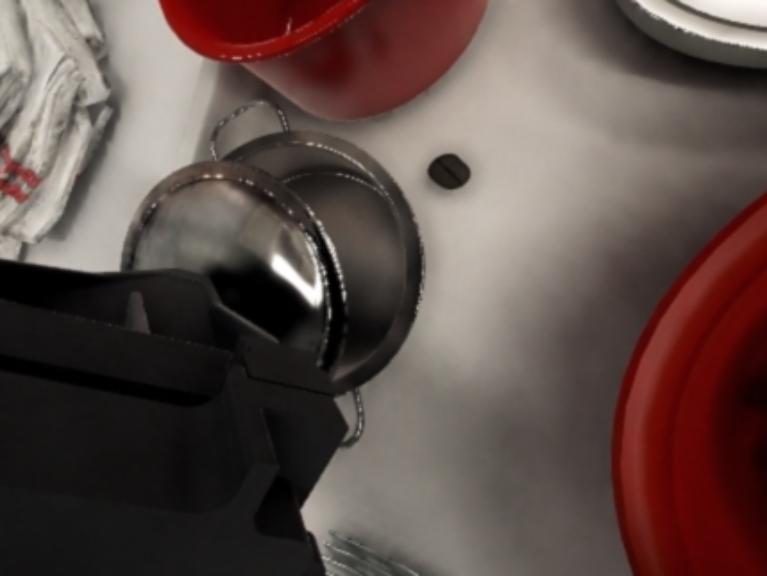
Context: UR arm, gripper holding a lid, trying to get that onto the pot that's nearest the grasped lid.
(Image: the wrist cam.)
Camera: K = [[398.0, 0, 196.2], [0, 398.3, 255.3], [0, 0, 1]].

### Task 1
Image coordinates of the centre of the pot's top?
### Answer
(272, 266)
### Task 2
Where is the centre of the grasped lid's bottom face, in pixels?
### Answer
(213, 296)
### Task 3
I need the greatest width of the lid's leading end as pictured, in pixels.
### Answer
239 px
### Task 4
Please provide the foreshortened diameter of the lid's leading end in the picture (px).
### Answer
193 px
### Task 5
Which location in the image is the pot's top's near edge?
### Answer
(424, 252)
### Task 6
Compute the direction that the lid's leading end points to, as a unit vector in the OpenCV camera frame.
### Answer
[0.60, -0.10, 0.79]
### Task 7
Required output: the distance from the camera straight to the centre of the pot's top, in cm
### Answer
15.0 cm
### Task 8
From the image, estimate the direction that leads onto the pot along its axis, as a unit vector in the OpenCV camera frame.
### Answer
[0.63, 0.01, 0.78]
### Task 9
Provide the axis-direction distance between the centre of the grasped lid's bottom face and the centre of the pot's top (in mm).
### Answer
15 mm
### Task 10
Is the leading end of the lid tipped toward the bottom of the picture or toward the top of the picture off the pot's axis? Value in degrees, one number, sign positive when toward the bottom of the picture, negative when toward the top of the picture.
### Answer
-7
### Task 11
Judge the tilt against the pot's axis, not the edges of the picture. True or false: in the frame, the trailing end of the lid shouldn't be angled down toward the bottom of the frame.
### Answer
True
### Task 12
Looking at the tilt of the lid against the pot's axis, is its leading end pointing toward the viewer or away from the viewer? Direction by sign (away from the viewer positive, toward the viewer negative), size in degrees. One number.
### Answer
1
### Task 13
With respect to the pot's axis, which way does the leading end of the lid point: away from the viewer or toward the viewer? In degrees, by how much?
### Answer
Away, 1 deg
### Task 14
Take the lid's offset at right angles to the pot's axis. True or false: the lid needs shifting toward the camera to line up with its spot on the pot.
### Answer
True
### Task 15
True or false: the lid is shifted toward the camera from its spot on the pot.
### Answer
False
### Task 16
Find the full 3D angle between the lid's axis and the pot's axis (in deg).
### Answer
7 deg
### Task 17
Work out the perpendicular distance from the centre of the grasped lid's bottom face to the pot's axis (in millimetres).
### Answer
19 mm
